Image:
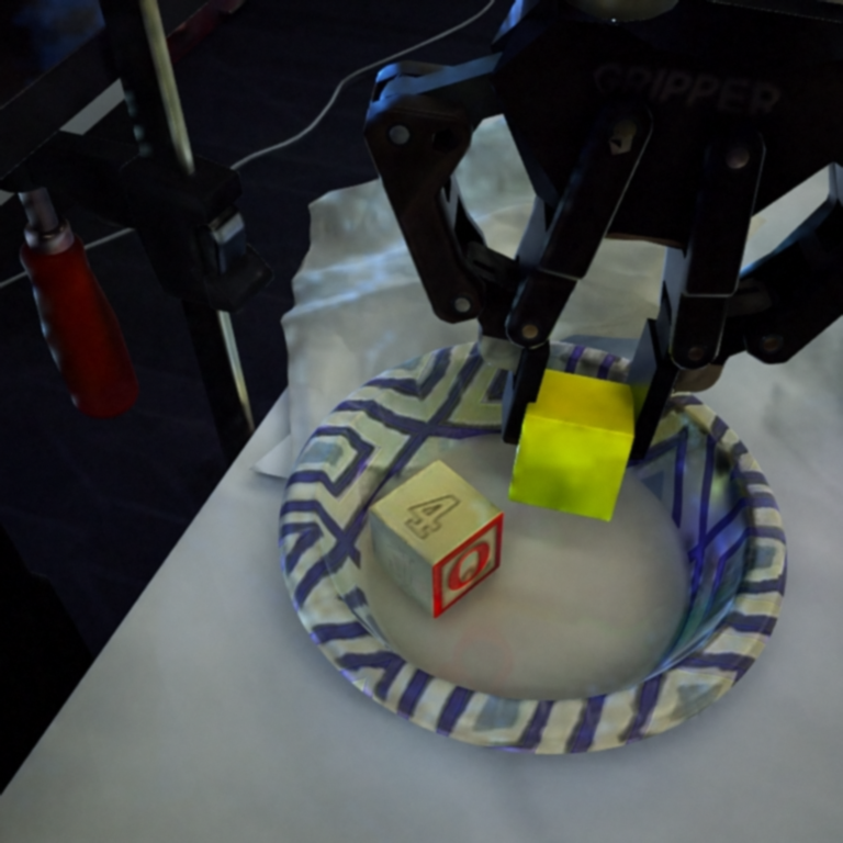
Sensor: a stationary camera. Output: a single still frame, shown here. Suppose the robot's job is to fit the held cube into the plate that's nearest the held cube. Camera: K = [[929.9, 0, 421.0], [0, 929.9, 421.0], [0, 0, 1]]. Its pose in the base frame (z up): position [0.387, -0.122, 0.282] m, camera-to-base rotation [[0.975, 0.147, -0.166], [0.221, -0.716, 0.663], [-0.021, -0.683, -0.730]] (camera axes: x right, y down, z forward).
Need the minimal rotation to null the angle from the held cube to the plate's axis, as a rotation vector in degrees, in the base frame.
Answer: [17, -4, 0]
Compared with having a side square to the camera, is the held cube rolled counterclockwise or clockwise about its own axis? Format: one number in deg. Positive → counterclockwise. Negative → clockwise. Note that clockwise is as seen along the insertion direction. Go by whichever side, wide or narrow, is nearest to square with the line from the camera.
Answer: 4
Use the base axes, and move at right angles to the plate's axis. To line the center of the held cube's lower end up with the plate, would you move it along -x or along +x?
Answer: -x
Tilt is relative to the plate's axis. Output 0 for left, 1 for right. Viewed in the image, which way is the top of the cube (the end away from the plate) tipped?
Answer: 1
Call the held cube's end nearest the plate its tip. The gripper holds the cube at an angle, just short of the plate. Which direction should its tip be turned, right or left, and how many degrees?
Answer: Right, 5 degrees
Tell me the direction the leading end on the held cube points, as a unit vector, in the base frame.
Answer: [-0.07, -0.29, -0.95]
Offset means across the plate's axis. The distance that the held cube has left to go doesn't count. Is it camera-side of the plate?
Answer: No.
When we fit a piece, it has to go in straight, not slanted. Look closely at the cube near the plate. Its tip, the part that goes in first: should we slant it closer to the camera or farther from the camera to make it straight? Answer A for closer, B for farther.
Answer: B
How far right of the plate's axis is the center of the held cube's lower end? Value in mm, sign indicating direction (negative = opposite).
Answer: 9.2
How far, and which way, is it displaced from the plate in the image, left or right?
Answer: 9.2 mm right
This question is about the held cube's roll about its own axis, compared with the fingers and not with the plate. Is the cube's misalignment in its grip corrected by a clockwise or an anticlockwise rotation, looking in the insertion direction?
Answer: Anticlockwise
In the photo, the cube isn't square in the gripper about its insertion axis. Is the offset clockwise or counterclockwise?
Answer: Clockwise
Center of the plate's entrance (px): [528, 503]
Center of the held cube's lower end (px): [561, 483]
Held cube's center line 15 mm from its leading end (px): [571, 441]
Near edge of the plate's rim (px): [501, 697]
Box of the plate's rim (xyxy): [320, 360, 742, 699]
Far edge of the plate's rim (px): [547, 361]
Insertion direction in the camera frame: [0.02, 0.68, 0.73]
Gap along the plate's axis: 5.9 mm
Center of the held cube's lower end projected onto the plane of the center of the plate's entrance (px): [559, 495]
